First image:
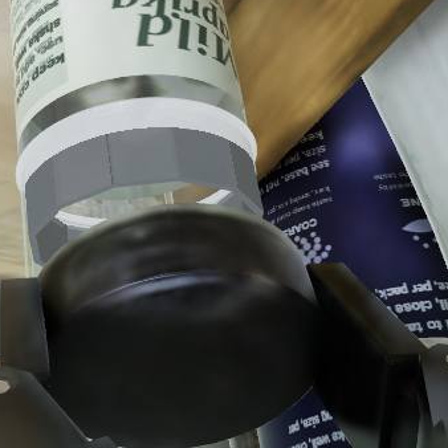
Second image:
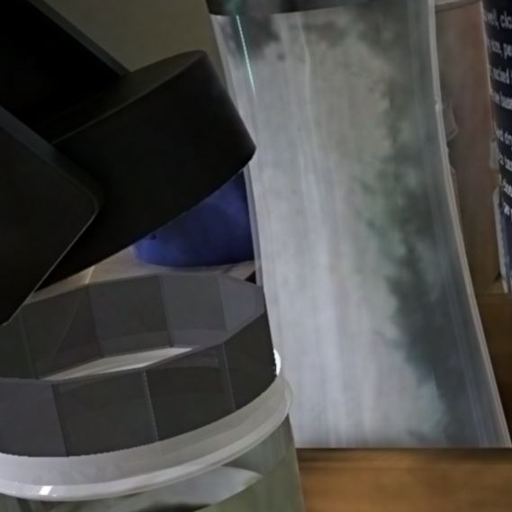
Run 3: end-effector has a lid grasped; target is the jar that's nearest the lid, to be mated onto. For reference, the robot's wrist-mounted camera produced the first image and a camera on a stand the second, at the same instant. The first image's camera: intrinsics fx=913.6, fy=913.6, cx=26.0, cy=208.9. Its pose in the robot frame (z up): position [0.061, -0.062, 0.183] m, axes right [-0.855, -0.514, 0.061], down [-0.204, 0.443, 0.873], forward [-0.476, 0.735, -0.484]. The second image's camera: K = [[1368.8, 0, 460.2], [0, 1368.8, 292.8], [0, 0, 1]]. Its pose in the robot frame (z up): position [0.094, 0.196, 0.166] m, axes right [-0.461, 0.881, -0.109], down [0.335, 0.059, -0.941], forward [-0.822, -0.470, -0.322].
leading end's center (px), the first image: [167, 302]
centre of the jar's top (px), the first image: [144, 237]
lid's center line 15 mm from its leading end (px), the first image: [181, 367]
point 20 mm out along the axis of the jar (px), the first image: [158, 335]
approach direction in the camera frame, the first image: [-0.06, -0.87, 0.48]
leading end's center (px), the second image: [96, 227]
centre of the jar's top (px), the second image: [112, 322]
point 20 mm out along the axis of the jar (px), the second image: [84, 189]
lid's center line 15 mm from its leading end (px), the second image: [43, 133]
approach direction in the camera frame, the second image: [0.11, 0.94, 0.32]
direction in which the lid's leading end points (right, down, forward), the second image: [0.41, 0.85, 0.32]
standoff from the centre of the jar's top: 13.8 mm
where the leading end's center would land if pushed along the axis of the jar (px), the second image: [114, 316]
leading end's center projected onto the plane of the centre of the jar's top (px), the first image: [157, 237]

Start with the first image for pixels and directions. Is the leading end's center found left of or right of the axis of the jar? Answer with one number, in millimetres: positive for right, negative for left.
2.4

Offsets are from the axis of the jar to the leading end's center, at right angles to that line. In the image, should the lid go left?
Yes

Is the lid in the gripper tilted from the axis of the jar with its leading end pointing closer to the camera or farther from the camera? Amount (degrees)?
farther, 18 degrees

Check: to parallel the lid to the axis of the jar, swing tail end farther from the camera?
yes

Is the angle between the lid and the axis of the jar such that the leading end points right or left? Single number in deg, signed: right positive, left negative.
-3

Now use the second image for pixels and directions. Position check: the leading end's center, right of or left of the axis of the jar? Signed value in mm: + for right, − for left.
0.5

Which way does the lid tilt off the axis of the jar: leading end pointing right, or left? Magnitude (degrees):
right, 18 degrees

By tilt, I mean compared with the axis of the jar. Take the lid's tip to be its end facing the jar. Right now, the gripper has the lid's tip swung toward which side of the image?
Right
